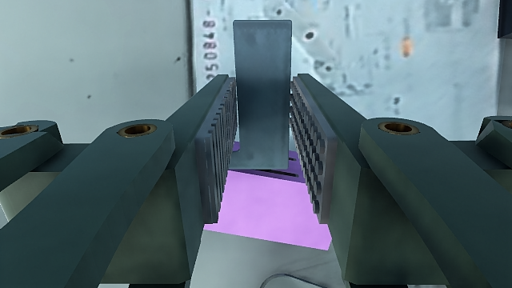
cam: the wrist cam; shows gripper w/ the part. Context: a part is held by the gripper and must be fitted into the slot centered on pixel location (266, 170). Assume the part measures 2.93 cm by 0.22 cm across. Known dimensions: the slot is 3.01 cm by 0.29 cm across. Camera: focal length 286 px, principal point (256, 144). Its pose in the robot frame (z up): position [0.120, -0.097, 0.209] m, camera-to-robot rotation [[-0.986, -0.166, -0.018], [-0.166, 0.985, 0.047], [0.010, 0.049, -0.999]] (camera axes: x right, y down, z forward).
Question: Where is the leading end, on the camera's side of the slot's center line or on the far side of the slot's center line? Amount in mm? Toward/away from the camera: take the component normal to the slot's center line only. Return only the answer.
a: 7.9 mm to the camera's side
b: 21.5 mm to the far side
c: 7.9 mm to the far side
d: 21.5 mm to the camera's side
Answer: a

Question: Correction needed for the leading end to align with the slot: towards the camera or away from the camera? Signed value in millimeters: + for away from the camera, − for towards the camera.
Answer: 7.9

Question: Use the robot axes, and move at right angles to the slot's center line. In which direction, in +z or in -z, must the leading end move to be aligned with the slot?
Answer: -z

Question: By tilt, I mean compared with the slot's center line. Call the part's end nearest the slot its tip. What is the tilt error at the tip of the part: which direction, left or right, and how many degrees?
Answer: Right, 8°

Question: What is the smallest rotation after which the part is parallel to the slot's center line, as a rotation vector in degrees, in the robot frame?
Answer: [-1, -3, -7]

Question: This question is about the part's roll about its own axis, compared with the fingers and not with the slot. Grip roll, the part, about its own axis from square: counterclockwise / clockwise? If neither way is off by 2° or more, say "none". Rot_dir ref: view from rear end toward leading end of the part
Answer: none

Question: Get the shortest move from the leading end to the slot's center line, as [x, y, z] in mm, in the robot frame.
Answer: [-4.7, -2.8, -7.1]

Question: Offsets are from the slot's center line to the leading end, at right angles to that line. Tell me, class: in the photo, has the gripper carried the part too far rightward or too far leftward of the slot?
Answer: It has carried it too far leftward.

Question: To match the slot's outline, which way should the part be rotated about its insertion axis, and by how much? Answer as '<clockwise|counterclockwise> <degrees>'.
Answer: clockwise 3

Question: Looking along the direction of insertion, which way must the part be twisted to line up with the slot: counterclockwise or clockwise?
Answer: clockwise

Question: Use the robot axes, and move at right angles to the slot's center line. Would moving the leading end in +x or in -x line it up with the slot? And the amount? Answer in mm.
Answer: 4.7 mm -x

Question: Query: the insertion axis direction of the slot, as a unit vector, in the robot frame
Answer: [0.00, 0.93, -0.36]
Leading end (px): (257, 169)
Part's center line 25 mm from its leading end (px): (259, 118)
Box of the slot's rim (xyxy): [236, 163, 295, 176]
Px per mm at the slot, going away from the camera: 1.0
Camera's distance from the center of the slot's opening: 14.5 cm
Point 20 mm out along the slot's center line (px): (273, 134)
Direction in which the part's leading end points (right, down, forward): [-0.02, 0.92, 0.40]
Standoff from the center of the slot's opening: 4.1 mm
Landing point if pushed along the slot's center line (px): (256, 176)
